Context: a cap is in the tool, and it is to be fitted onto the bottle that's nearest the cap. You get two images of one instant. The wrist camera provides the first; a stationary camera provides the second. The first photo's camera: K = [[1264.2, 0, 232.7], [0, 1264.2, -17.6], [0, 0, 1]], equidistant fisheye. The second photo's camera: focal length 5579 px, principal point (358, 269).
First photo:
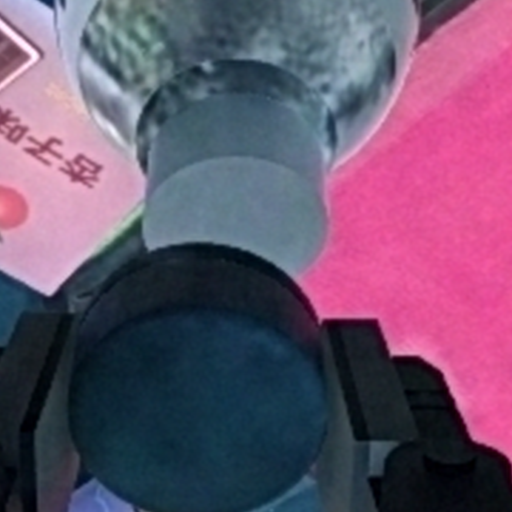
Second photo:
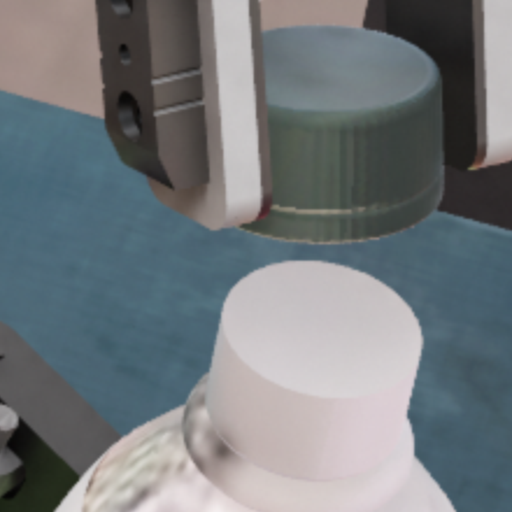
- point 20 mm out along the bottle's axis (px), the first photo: (235, 329)
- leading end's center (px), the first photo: (199, 350)
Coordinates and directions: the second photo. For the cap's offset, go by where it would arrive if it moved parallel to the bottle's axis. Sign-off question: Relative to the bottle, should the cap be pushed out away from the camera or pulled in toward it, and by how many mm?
Out away from the camera, 2 mm
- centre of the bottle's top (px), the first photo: (235, 230)
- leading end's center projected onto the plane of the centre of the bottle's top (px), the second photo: (291, 332)
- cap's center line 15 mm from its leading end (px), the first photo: (197, 413)
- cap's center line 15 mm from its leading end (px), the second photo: (322, 86)
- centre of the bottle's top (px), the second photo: (322, 327)
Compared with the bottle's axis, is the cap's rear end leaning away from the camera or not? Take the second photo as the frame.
yes
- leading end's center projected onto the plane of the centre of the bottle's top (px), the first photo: (204, 226)
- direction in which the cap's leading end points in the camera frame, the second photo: [-0.02, 0.90, 0.44]
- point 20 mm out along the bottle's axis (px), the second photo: (346, 213)
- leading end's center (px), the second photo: (320, 192)
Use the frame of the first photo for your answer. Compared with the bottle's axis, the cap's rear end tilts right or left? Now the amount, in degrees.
0°
